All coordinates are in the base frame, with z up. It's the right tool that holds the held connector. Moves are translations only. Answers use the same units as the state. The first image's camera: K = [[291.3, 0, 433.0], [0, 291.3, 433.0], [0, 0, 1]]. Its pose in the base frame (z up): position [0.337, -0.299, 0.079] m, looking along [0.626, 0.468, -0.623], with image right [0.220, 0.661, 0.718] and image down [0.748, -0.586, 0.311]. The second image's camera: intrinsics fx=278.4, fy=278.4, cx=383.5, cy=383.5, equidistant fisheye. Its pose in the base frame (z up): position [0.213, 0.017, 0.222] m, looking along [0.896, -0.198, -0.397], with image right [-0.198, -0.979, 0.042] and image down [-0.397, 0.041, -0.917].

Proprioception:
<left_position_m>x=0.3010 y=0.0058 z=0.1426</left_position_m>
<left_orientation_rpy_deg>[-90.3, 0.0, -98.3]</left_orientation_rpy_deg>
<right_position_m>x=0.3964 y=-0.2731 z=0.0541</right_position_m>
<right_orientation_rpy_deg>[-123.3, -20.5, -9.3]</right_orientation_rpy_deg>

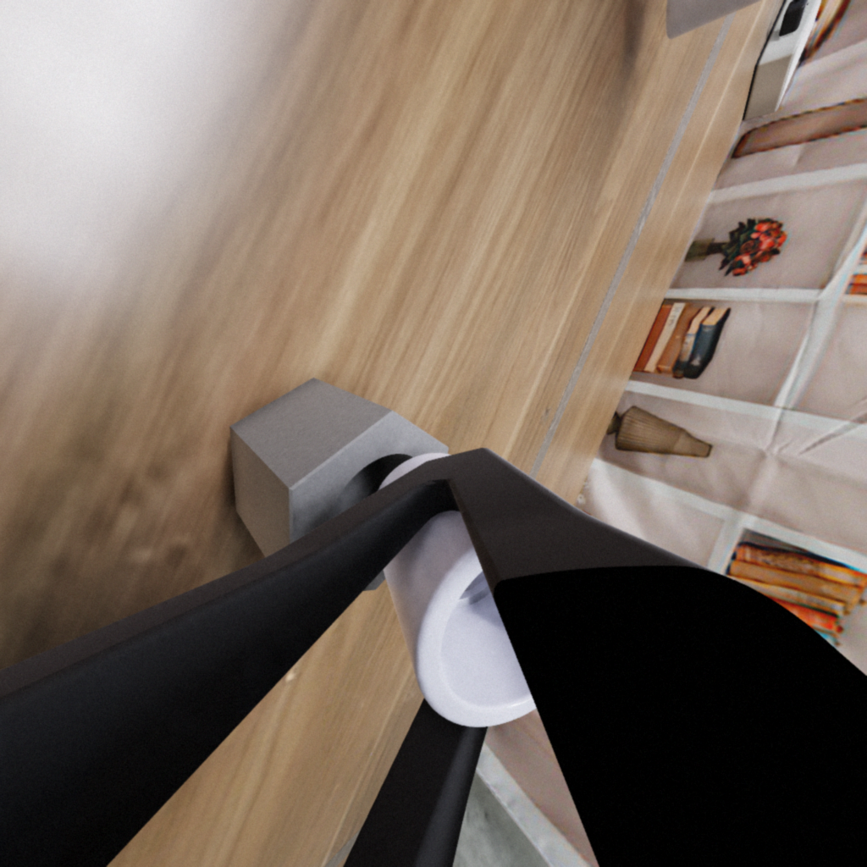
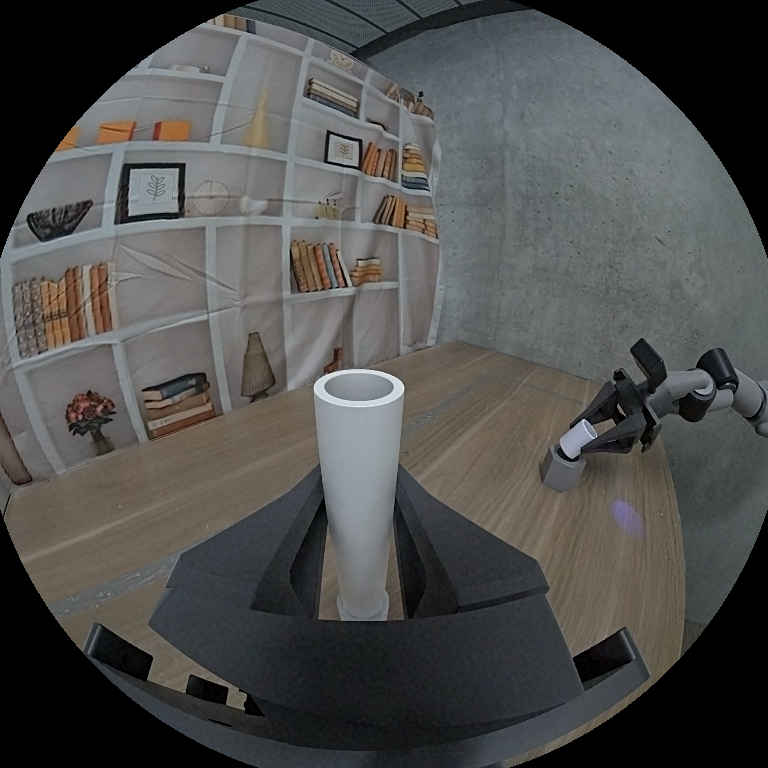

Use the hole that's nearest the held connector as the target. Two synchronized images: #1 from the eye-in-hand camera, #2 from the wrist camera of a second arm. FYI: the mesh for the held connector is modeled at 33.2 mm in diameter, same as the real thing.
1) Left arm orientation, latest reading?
[-90.3, 0.0, -98.3]
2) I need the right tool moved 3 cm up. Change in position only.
x=0.0000 y=0.0000 z=0.0300
